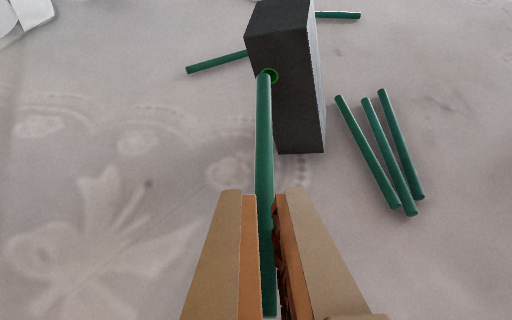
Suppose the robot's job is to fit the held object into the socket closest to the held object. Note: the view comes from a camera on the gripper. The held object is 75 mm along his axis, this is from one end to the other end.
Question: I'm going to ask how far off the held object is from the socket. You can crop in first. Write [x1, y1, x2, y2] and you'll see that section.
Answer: [180, 30, 320, 170]
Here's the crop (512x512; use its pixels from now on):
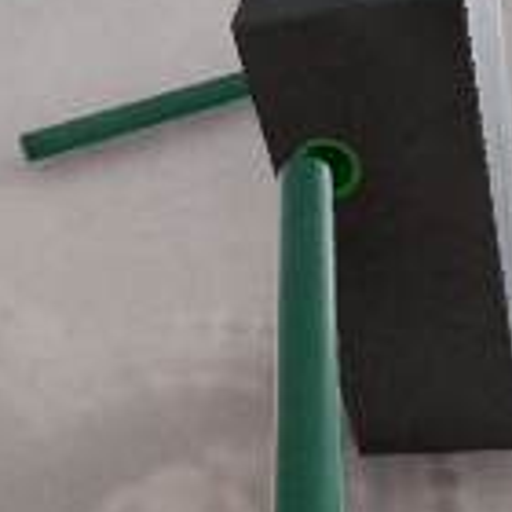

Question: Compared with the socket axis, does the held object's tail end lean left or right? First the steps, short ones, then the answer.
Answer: Leading end at (305,175)
30 mm back along its center line: (306,415)
If it were straight, that would be at (243,404)
The difference has a component of 64.3 px right
At about 12.85 px/mm, that's 64.3 / 12.85 = 5.0 mm
Its tail end leans asin(5.0 / 30) = 10° that way, so its leading end points left
Answer: right

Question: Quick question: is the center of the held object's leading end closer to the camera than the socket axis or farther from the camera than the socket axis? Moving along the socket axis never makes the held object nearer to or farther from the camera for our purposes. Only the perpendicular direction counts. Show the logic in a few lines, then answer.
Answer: Leading end at (305,175), socket at (326,169)
Gap along the axis ≈ 13.3 mm
Pushed straight in, it lands at (326,98)
Its miss has a component of 68.2 px closer to the camera
Scale that way ≈ 8.25 px/mm
Offset = 68.2 / 8.25 = 8.3 mm
Answer: closer
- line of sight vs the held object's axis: 37 degrees
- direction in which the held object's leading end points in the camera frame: [0.01, -0.79, 0.62]
